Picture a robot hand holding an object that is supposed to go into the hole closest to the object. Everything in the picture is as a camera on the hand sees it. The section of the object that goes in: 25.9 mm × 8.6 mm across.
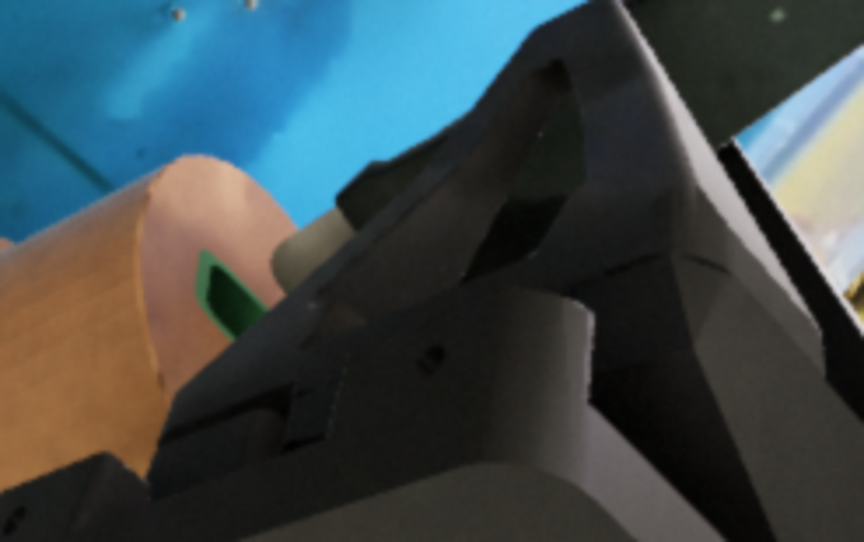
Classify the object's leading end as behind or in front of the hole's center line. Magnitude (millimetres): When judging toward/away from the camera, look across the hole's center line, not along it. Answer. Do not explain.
behind, 7.6 mm
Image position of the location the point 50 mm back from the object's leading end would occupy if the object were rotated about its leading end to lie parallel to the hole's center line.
(581, 173)
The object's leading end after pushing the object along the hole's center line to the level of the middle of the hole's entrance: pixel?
(282, 320)
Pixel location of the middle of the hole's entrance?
(262, 335)
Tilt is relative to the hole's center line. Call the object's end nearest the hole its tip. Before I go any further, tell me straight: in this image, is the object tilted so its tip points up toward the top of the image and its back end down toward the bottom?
No
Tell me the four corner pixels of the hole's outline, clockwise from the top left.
(212, 257), (314, 360), (312, 412), (205, 308)
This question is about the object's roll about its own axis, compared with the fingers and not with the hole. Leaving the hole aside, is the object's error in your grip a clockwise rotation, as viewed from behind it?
Yes
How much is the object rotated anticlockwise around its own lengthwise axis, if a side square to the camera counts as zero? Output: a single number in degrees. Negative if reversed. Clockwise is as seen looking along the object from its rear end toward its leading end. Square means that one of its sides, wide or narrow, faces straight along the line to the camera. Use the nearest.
17
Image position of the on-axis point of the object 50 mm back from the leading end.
(563, 141)
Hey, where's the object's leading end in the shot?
(299, 312)
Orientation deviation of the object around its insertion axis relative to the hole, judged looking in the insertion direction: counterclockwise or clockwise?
clockwise
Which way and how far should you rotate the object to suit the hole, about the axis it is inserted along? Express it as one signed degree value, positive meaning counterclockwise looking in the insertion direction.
+22°
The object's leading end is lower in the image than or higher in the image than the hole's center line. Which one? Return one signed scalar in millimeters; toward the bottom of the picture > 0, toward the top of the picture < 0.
-0.7
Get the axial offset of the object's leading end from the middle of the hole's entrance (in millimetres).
3.1 mm
